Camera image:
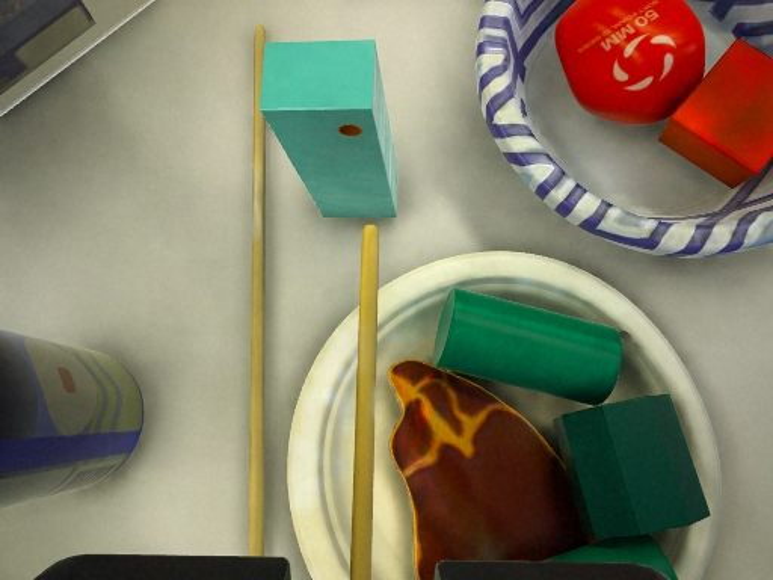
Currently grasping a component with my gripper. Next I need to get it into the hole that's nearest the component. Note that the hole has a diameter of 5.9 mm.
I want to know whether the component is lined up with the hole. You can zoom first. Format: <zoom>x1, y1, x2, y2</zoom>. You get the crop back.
<zoom>210, 70, 500, 360</zoom>
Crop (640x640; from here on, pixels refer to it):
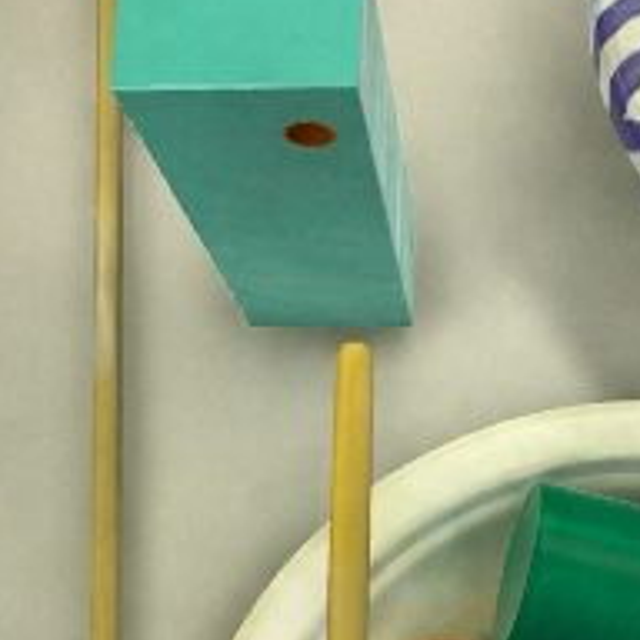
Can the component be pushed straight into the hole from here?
No. Shift the component 7.0 mm left and 2.5 mm farther from the camera. Then guide it straight in.
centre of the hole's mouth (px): (309, 134)
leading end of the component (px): (355, 346)
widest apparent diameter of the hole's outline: 47 px
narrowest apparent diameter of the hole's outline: 22 px
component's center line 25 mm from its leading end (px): (349, 549)
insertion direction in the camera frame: [0.04, -0.98, 0.21]
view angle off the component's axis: 71°
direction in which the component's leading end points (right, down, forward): [0.02, -0.97, 0.23]
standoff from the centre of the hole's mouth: 28.9 mm
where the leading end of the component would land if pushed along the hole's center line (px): (364, 128)
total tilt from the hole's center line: 1°
